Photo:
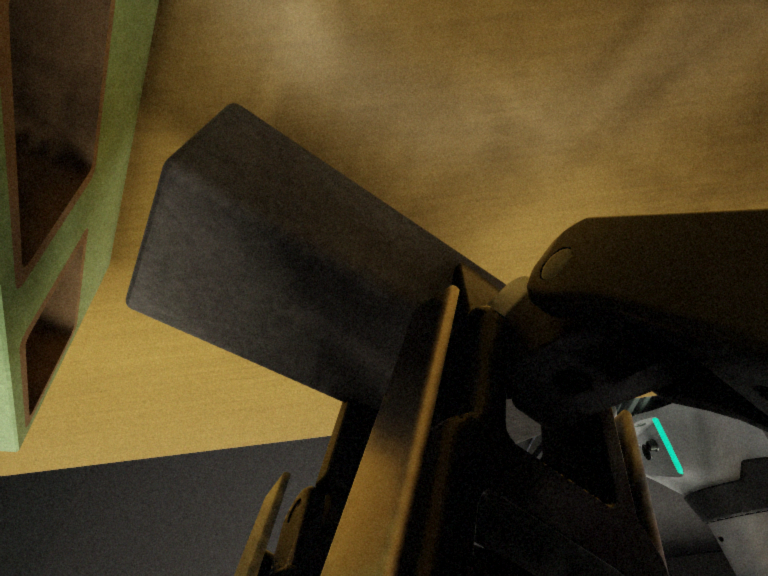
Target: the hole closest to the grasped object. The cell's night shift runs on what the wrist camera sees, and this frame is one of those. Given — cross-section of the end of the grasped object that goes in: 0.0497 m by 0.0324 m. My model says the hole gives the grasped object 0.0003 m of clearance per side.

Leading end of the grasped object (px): (173, 206)
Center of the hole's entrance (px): (66, 113)
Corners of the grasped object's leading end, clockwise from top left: (160, 159), (231, 96), (180, 232), (119, 307)
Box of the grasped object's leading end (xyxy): [119, 96, 231, 307]
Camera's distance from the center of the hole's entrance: 8.9 cm
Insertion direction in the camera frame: [-0.83, -0.29, -0.48]
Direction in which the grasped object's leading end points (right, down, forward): [-0.82, -0.46, -0.34]

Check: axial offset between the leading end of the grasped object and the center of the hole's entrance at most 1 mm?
No
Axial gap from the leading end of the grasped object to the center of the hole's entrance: 18.5 mm
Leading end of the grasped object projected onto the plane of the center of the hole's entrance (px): (80, 172)

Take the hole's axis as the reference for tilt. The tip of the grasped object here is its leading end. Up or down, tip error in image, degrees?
Up 9°

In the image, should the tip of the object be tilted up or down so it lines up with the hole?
down

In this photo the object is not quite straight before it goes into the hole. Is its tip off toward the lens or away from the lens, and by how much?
Away from the lens, 9°

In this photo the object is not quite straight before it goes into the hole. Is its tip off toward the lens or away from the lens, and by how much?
Away from the lens, 9°

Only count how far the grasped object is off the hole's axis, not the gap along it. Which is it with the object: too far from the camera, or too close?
Too far from the camera, 20.1 mm.

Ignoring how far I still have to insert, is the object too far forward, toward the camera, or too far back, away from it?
It's too far back.
